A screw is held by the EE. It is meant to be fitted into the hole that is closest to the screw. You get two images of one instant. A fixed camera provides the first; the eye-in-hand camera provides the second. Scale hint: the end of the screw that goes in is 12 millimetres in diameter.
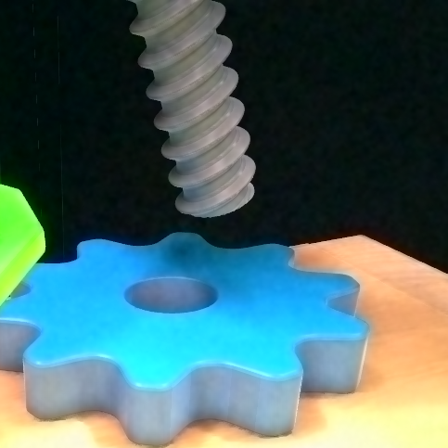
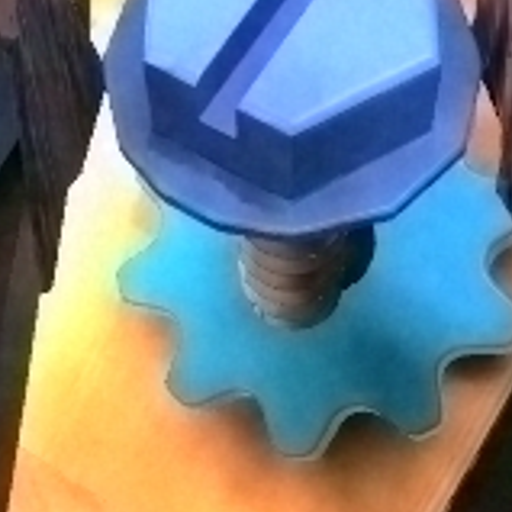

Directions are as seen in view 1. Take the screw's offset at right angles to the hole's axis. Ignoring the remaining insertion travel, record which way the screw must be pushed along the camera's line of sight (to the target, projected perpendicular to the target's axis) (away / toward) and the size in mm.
Toward, 6 mm

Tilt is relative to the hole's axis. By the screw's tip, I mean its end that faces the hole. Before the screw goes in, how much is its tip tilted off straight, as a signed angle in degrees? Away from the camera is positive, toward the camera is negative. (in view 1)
+9°

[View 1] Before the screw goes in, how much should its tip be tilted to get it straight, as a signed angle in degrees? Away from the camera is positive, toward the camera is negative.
-9°

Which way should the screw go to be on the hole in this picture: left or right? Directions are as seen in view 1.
left

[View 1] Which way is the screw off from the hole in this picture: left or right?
right

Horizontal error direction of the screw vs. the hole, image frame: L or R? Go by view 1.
R

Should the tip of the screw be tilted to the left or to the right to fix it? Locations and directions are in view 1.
The tip should be tilted to the left.

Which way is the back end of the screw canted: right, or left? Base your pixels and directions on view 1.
It's canted left.

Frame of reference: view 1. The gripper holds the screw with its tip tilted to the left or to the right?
The tip is tilted to the right.
